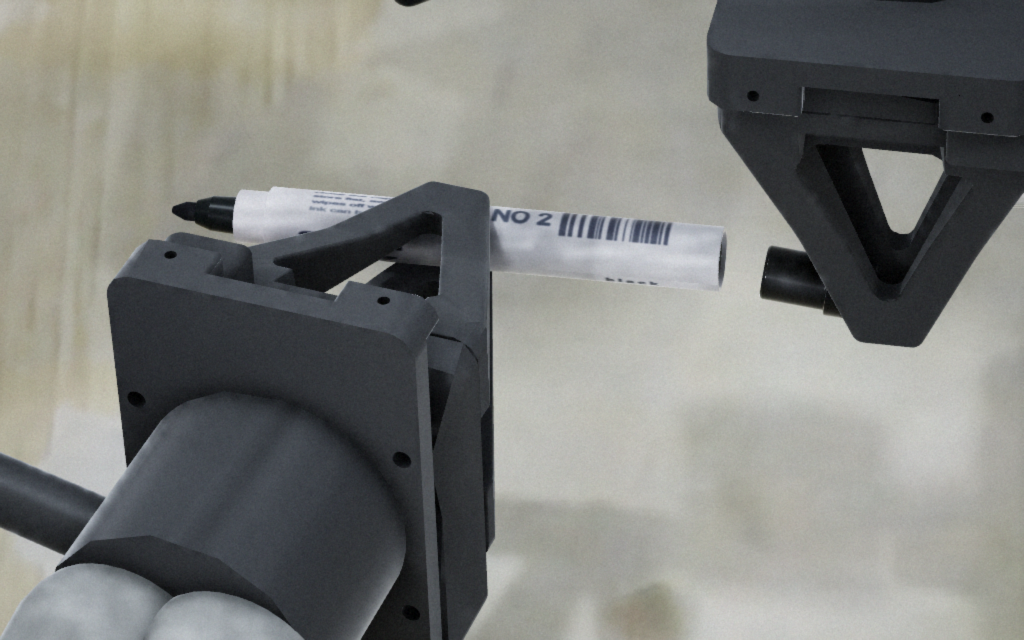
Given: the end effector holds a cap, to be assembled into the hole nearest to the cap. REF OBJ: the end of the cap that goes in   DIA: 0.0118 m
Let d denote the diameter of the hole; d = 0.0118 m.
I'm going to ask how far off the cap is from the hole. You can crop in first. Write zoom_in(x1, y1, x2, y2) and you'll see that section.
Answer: zoom_in(700, 200, 860, 360)
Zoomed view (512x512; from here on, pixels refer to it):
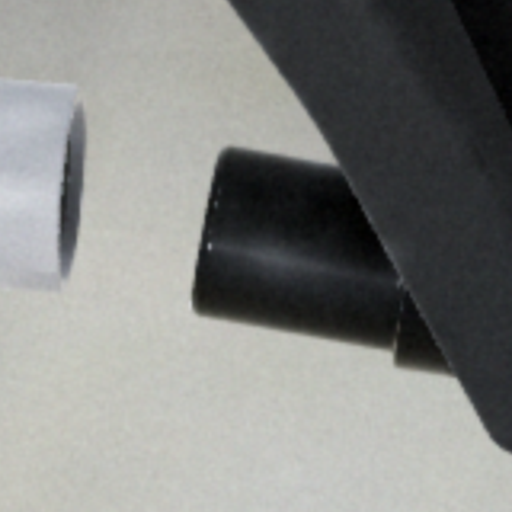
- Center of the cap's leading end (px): [204, 229]
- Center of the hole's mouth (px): [72, 190]
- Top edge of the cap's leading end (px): [220, 142]
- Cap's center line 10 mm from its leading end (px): [351, 255]
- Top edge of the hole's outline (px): [80, 100]
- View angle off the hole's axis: 83°
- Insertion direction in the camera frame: [-0.98, -0.09, 0.17]
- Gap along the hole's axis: 8.7 mm
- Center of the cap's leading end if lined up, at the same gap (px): [201, 201]
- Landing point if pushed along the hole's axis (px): [76, 217]

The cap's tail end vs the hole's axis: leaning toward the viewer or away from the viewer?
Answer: Away

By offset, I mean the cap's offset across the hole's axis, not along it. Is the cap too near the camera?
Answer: No
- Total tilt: 7°
